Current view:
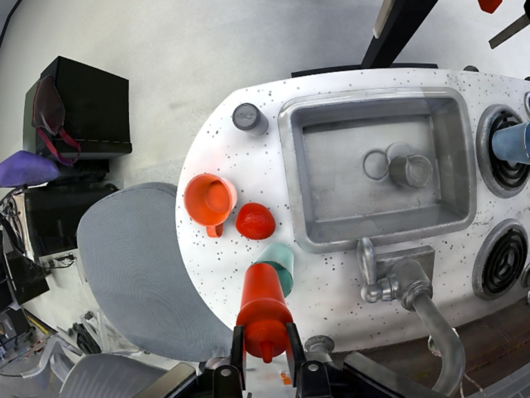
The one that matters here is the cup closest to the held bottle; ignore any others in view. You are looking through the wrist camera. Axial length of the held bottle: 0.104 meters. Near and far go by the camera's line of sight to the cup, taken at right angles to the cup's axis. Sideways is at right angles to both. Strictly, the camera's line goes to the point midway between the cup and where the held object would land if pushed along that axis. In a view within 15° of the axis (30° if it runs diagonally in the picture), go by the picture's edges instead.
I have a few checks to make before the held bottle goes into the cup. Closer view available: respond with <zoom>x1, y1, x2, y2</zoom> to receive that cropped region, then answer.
<zoom>130, 200, 320, 390</zoom>
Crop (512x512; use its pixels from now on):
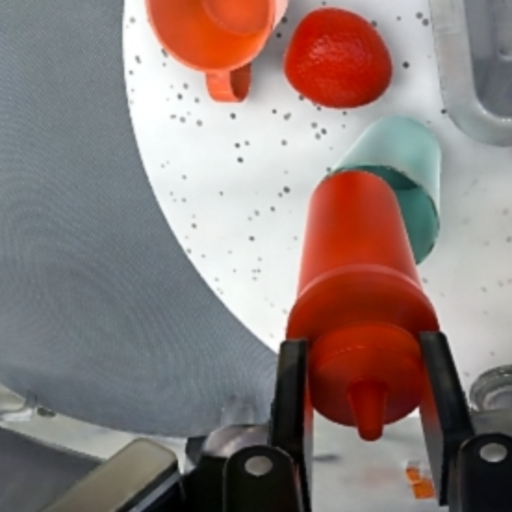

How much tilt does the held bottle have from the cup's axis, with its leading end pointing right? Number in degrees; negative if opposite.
-13

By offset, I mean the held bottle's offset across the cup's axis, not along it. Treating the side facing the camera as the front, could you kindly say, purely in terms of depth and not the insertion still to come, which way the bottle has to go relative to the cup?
Toward the back

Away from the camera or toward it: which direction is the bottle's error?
Toward the camera.

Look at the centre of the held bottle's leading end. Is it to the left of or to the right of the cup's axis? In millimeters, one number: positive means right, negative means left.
-8.2

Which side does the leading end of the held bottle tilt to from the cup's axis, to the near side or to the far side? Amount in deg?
Far side, 5°

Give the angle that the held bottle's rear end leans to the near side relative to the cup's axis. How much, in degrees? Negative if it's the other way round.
+5

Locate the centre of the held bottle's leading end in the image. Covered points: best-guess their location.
(353, 209)

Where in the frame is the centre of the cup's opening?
(372, 222)

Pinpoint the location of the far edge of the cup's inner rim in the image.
(351, 269)

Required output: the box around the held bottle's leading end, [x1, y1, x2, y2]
[308, 168, 397, 247]

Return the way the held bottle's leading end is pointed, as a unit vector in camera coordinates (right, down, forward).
[-0.05, -0.14, 0.99]

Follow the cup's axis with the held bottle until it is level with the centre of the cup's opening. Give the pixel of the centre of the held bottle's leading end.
(358, 198)

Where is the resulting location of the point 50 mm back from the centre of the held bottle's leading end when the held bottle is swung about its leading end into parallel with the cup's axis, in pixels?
(314, 290)

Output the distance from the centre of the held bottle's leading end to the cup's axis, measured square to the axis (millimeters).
10.9 mm
